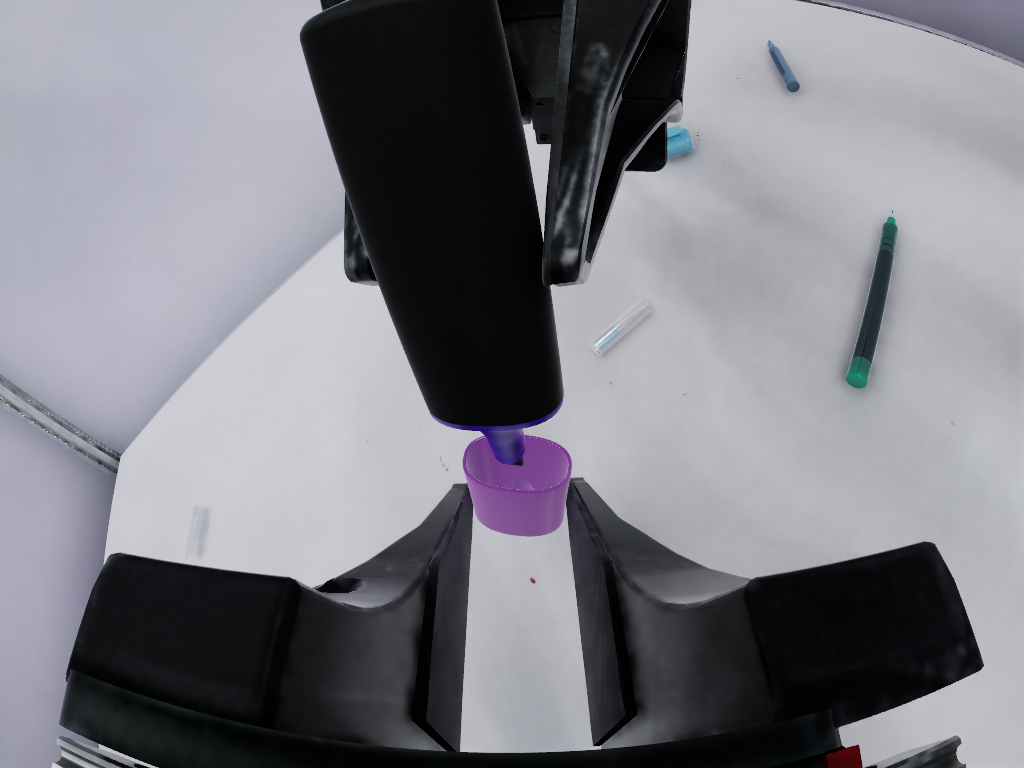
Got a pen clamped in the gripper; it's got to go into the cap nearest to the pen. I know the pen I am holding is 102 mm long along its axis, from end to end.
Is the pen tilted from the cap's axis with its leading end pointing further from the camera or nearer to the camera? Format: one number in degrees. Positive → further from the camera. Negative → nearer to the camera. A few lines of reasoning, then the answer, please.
Leading end at (514, 464)
50 mm back along its center line: (471, 306)
If it were straight, that would be at (504, 313)
The difference has a component of 10.1 px further from the camera
At about 4.18 px/mm, that's 10.1 / 4.18 = 2.4 mm
Its tail end leans asin(2.4 / 50) = 3° that way, so its leading end points nearer to the camera
So: -3

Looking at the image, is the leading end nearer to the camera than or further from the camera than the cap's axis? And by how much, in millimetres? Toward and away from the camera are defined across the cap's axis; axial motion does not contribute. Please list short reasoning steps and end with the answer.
Leading end at (514, 464), cap at (517, 461)
Gap along the axis ≈ 2.1 mm
Pushed straight in, it lands at (514, 468)
Its miss has a component of 6.4 px nearer to the camera
Scale that way ≈ 3.57 px/mm
Offset = 6.4 / 3.57 = 1.8 mm
So: 1.8 mm nearer

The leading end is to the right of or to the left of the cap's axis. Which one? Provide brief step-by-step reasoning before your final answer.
Leading end at (514, 464), cap at (517, 461)
Gap along the axis ≈ 2.1 mm
Pushed straight in, it lands at (514, 468)
Its miss has a component of 3.1 px to the left
Scale that way ≈ 4.1 px/mm
Offset = 3.1 / 4.1 = 0.8 mm
So: left

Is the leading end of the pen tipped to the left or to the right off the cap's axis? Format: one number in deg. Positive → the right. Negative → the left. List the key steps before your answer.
Leading end at (514, 464)
50 mm back along its center line: (471, 306)
If it were straight, that would be at (504, 313)
The difference has a component of 33.6 px to the left
At about 6.07 px/mm, that's 33.6 / 6.07 = 5.5 mm
Its tail end leans asin(5.5 / 50) = 6° that way, so its leading end points to the right
So: 6

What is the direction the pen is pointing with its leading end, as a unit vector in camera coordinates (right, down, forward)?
[0.15, 0.64, 0.75]
